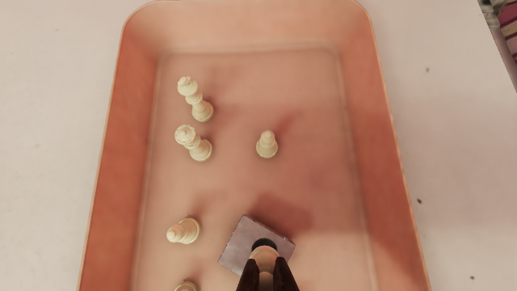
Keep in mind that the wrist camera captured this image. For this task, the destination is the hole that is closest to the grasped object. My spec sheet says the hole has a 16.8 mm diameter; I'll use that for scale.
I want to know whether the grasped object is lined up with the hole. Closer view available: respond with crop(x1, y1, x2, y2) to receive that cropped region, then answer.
crop(200, 181, 310, 291)
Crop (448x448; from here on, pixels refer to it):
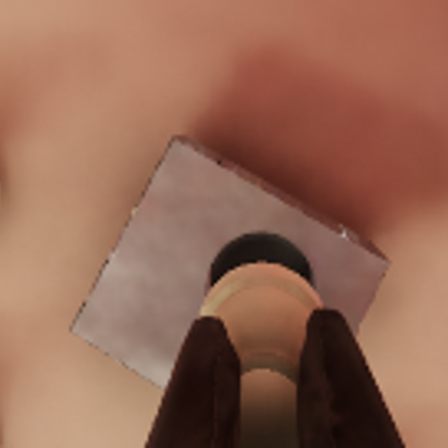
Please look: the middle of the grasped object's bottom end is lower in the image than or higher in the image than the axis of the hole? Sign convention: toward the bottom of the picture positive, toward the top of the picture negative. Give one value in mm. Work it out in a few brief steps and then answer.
Leading end at [262, 327], hole at [260, 292]
Gap along the axis ≈ 31.1 mm
Pushed straight in, it lands at [261, 280]
Its miss has a component of 11.6 px toward the top of the picture
Scale that way ≈ 7.27 px/mm
Offset = 11.6 / 7.27 = 1.6 mm
Answer: -1.6
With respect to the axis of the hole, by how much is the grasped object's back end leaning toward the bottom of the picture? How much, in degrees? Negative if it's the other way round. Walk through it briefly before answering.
Leading end at [262, 327]
20 mm back along its center line: [262, 426]
If it were straight, that would be at [264, 373]
The difference has a component of 54.7 px toward the bottom of the picture
At about 11.88 px/mm, that's 54.7 / 11.88 = 4.6 mm
Its back end leans asin(4.6 / 20) = 13° that way, so its leading end points toward the top of the picture
Answer: 13
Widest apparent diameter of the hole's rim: 123 px
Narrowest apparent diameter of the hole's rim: 111 px
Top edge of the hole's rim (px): [260, 231]
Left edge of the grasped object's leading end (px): [198, 326]
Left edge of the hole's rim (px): [204, 292]
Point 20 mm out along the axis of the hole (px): [261, 321]
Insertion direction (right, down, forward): [0.02, 0.29, 0.96]
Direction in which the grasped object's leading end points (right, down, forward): [0.03, 0.06, 1.00]
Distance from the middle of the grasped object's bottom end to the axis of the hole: 1.6 mm
